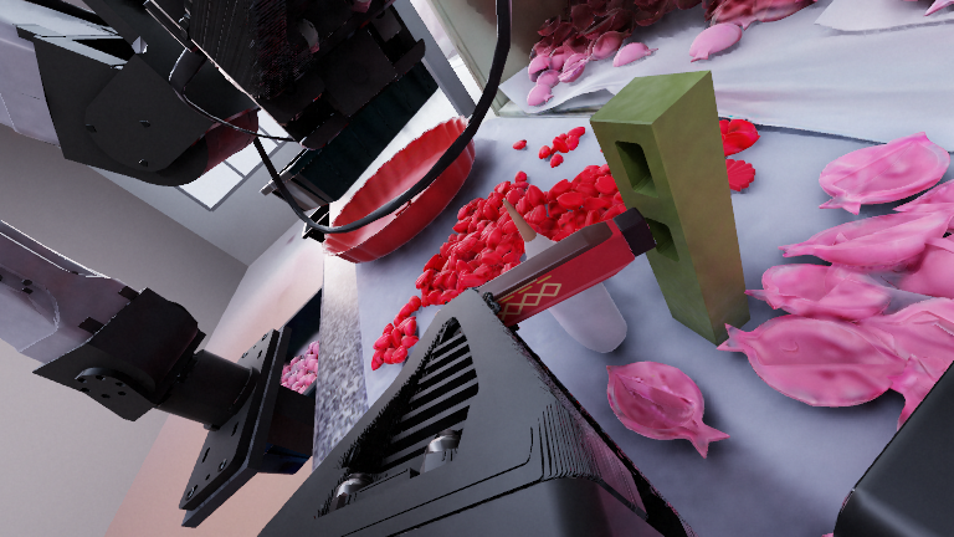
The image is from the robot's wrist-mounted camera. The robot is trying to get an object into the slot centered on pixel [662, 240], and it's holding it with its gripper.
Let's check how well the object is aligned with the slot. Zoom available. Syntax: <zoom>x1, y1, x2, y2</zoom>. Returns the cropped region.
<zoom>410, 0, 790, 380</zoom>
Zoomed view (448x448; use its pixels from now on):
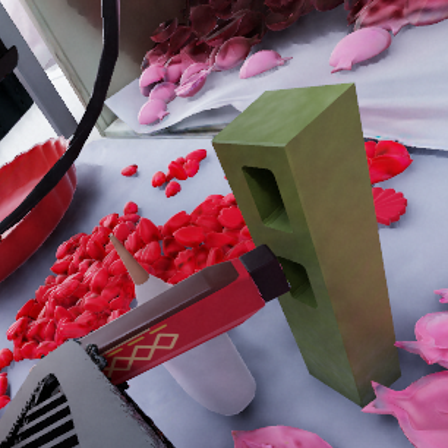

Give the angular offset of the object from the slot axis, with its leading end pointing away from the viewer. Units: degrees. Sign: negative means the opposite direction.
-16.4

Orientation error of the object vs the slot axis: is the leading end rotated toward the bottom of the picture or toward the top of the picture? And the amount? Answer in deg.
Down, 15.4°

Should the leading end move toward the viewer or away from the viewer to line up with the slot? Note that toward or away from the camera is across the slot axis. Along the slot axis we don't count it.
Away

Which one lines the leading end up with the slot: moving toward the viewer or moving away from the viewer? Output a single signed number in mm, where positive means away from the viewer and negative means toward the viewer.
11.4

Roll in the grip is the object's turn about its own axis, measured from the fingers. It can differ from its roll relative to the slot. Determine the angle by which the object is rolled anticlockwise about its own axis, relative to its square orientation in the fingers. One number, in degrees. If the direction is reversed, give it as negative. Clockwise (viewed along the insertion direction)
-8.7

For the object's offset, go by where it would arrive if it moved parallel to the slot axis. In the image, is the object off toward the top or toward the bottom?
Top

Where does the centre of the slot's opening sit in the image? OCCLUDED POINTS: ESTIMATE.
[297, 283]

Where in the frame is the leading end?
[278, 266]

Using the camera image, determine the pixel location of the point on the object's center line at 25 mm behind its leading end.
[189, 314]

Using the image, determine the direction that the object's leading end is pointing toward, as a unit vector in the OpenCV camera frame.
[0.80, -0.48, -0.36]

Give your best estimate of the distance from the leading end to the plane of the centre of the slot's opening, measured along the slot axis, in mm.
4.9 mm

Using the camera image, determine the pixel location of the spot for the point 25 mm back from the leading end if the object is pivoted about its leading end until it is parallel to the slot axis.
[204, 332]

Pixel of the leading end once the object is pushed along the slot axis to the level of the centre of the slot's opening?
[293, 253]
